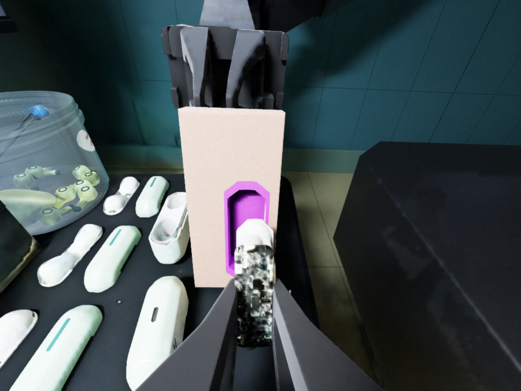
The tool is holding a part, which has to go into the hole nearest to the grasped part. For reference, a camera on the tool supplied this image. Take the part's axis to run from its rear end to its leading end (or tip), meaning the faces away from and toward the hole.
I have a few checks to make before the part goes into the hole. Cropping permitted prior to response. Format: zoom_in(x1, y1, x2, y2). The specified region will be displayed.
zoom_in(130, 120, 390, 380)
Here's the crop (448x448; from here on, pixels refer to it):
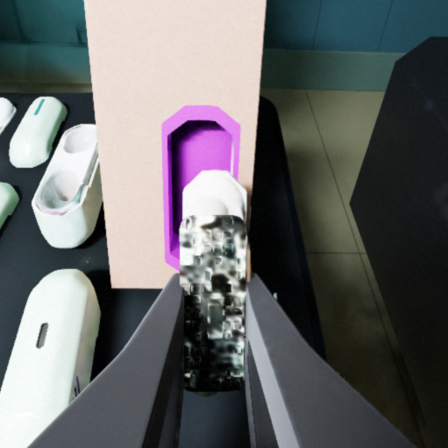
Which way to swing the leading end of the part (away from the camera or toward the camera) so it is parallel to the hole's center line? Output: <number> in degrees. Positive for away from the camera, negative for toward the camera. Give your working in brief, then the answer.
Leading end at [214, 265]
20 mm back along its center line: [215, 305]
If it were straight, that would be at [214, 324]
The difference has a component of 16.6 px toward the camera
At about 3.1 px/mm, that's 16.6 / 3.1 = 5.4 mm
Its rear end leans asin(5.4 / 20) = 16° that way, so its leading end points away from the camera
So: -16
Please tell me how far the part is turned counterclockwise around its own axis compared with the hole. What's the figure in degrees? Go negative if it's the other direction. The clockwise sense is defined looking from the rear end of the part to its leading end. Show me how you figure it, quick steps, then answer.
Across its leading end, its midline runs from [183, 266] to [244, 265]
Matched to the hole, that would run from [183, 265] to [244, 266]
So it's rolled about 1° counterclockwise
So: 1
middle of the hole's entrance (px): [200, 199]
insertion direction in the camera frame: [-0.03, -0.41, 0.91]
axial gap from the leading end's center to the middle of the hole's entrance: 33.2 mm
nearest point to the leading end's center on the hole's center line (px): [197, 264]
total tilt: 16 degrees
